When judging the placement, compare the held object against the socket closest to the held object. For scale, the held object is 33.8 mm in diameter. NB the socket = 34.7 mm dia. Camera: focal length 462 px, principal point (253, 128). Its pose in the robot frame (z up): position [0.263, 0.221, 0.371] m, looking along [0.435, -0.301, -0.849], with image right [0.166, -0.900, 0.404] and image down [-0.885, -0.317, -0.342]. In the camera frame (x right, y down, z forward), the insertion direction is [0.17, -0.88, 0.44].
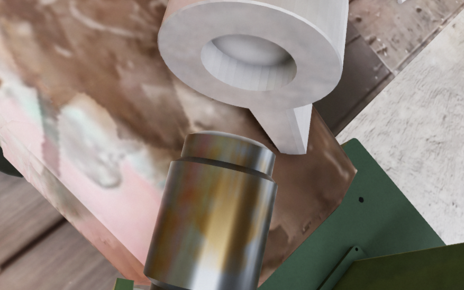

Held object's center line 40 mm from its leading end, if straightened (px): (205, 269)
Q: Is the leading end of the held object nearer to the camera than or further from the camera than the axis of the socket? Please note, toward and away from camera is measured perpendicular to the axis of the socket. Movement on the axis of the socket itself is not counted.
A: Nearer
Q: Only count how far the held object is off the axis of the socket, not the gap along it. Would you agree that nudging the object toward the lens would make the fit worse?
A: Yes
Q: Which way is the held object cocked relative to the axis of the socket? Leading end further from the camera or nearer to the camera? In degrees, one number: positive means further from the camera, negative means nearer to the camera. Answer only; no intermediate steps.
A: -13
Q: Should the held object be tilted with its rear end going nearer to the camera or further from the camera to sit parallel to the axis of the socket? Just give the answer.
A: Nearer
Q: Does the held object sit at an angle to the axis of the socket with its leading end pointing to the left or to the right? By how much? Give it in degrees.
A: Right, 1 deg
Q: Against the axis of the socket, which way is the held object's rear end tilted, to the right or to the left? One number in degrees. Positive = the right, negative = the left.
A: -1
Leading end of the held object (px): (232, 140)
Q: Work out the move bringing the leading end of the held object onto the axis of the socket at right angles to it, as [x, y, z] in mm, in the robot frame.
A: [0.0, -1.6, -4.5]
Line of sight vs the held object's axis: 80 deg
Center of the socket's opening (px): (248, 65)
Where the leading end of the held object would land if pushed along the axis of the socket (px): (249, 57)
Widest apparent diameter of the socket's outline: 97 px
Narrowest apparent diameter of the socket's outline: 54 px
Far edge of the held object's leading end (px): (230, 147)
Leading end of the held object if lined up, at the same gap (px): (231, 146)
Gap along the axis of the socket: 32.3 mm
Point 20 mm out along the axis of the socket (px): (238, 113)
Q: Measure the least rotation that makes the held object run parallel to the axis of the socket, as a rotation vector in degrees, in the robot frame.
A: [0, 13, -3]
